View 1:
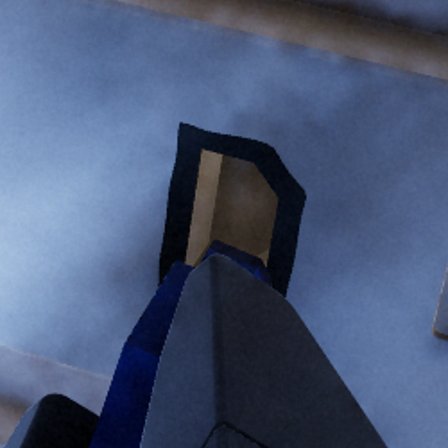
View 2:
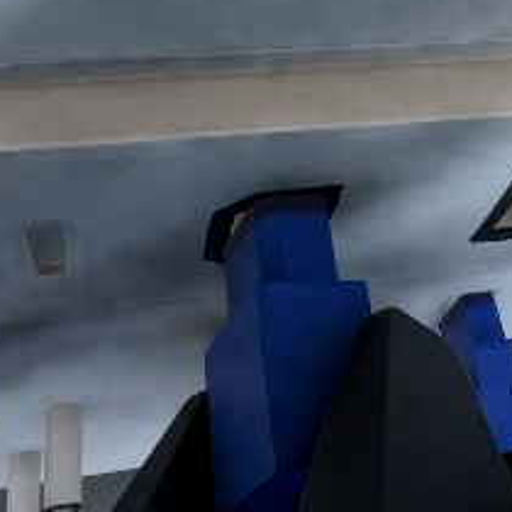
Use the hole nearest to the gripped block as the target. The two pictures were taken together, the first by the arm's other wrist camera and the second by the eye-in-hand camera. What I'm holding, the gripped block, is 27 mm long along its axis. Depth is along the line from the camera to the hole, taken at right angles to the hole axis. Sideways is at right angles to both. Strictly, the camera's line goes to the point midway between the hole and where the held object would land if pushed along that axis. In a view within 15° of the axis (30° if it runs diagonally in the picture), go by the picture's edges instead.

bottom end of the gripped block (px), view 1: [224, 309]
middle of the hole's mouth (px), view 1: [230, 230]
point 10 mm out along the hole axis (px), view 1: [204, 270]
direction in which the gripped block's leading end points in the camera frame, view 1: [0.26, -0.38, 0.89]
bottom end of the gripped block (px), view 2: [269, 226]
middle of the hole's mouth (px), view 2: [268, 231]
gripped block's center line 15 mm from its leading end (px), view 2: [286, 363]
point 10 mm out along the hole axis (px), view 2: [280, 312]
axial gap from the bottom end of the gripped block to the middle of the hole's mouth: 3.0 mm
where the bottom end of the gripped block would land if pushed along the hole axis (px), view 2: [265, 202]
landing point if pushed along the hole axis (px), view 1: [232, 297]
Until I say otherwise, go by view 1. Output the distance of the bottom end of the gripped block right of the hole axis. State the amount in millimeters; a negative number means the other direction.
4.3
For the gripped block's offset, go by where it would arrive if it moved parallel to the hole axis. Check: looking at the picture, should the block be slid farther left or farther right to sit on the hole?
Farther left
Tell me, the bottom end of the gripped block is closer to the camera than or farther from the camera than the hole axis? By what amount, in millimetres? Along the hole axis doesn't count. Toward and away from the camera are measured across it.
7.7 mm farther
